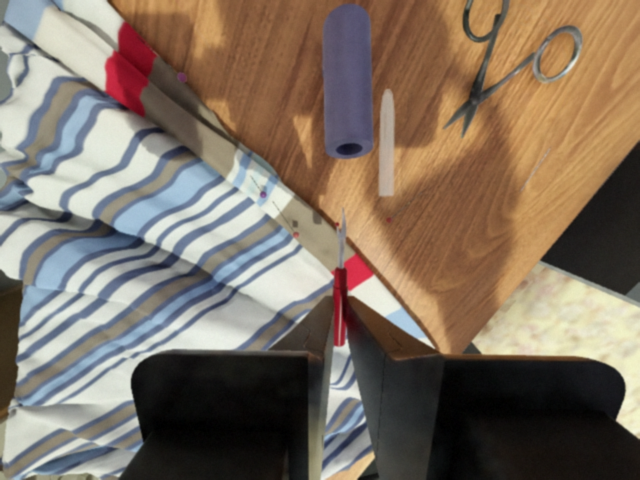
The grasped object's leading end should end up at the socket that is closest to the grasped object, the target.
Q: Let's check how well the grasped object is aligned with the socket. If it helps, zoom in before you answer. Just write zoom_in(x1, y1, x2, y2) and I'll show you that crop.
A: zoom_in(250, 140, 410, 300)
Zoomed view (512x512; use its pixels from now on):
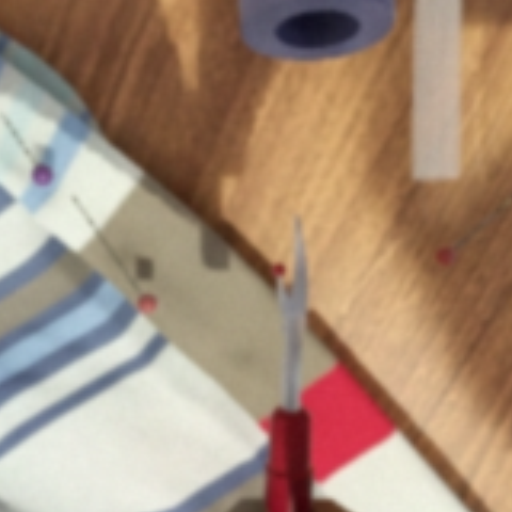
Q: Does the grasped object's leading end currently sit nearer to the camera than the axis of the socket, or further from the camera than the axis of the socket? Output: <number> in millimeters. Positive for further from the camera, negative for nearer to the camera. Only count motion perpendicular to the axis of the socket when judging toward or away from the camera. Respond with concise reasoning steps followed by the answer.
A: Leading end at (298, 214), socket at (316, 30)
Gap along the axis ≈ 25.5 mm
Pushed straight in, it lands at (294, 26)
Its miss has a component of 5.8 px nearer to the camera
Scale that way ≈ 3.25 px/mm
Offset = 5.8 / 3.25 = 1.8 mm
Answer: -1.8
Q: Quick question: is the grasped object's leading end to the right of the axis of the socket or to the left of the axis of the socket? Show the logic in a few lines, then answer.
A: Leading end at (298, 214), socket at (316, 30)
Gap along the axis ≈ 25.5 mm
Pushed straight in, it lands at (294, 26)
Its miss has a component of 22.4 px to the left
Scale that way ≈ 7.4 px/mm
Offset = 22.4 / 7.4 = 3.0 mm
Answer: Left
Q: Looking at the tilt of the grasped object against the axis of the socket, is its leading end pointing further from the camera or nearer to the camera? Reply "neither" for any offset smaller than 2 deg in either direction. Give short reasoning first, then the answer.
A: If it were straight, the grasped object would be seen about 80° from end-on
It's seen about 95° from end-on
Its back end leans 95 - 80 = 15° further from the camera, so its leading end points nearer to the camera
Answer: Nearer
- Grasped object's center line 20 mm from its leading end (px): (293, 357)
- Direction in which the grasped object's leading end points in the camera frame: [0.01, -0.97, -0.23]
